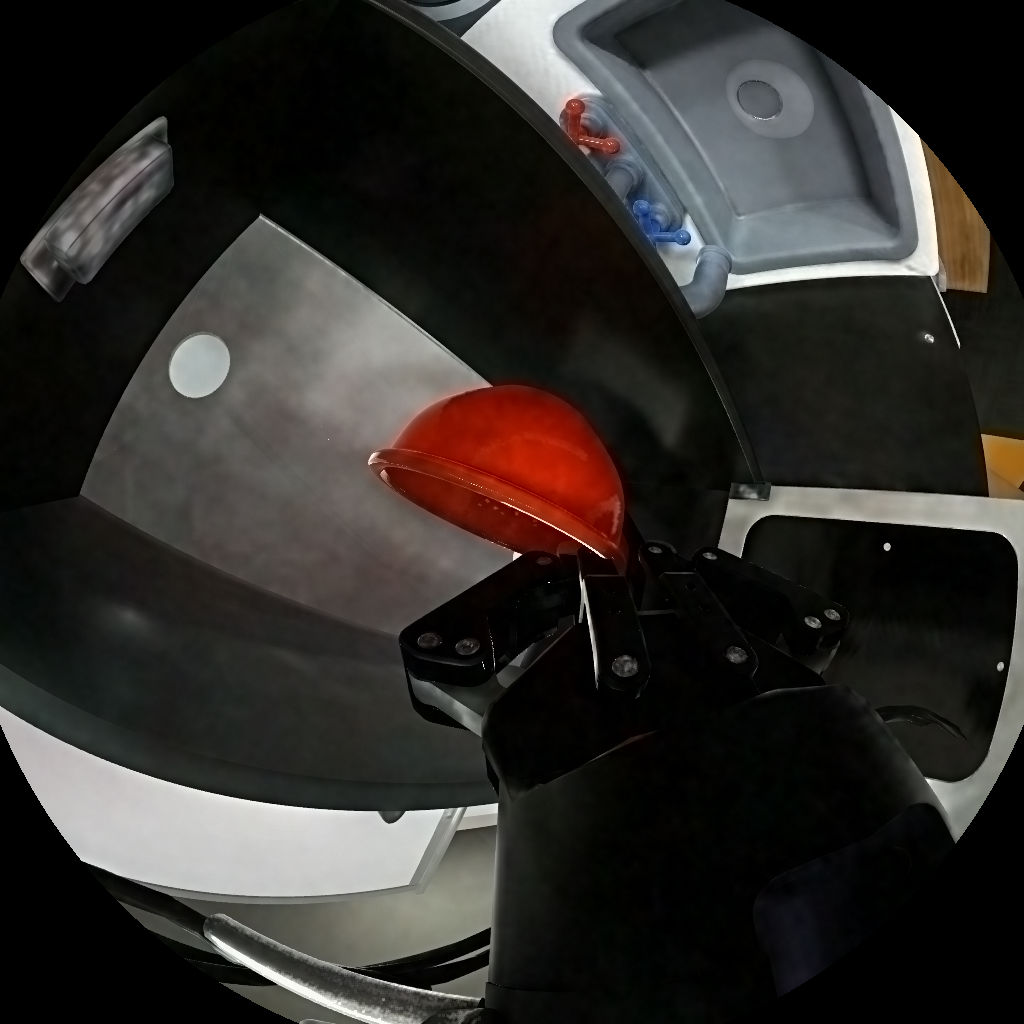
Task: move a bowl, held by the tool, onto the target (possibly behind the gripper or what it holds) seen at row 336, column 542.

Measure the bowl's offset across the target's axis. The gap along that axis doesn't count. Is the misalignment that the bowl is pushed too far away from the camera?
Yes
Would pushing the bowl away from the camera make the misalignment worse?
Yes
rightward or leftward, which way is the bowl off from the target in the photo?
rightward
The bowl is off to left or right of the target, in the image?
Right
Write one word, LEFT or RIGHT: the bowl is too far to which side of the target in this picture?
RIGHT
